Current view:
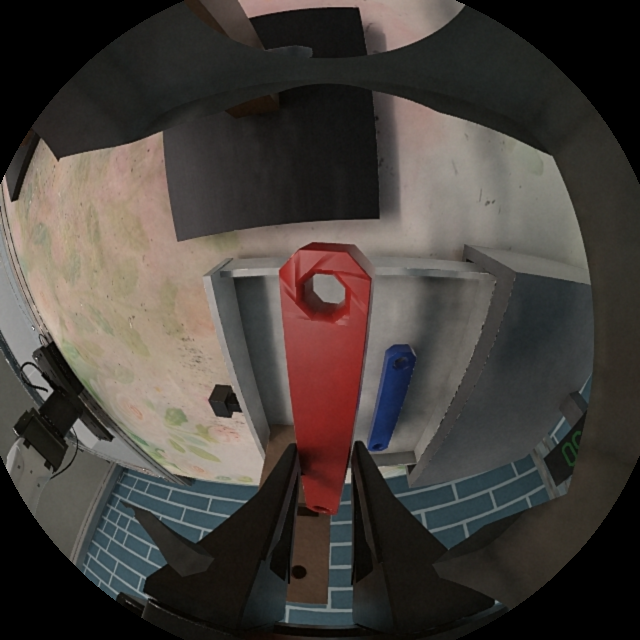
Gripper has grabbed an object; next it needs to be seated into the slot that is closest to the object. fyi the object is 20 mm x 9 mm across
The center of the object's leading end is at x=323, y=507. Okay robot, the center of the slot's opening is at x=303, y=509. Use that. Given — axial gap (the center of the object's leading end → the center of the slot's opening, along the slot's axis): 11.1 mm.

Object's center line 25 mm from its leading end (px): x=323, y=496
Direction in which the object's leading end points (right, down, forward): [0.00, 0.88, 0.47]
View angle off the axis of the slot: 15°
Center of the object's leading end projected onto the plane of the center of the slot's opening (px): x=323, y=511

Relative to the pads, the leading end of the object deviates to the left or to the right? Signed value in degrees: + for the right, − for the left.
0

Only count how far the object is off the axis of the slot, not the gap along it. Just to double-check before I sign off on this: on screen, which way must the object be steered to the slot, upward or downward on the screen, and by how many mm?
Upward, 1.3 mm

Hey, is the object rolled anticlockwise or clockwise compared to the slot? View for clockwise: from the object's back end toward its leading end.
Clockwise

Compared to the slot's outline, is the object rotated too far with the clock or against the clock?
with

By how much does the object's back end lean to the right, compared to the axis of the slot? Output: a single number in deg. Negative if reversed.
1

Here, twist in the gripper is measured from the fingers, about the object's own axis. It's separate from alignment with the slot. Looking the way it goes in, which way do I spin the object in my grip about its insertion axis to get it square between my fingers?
Counterclockwise

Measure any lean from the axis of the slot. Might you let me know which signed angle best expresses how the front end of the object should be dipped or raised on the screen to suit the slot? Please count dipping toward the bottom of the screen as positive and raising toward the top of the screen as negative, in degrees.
-2°

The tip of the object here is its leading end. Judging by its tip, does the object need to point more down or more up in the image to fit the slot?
up
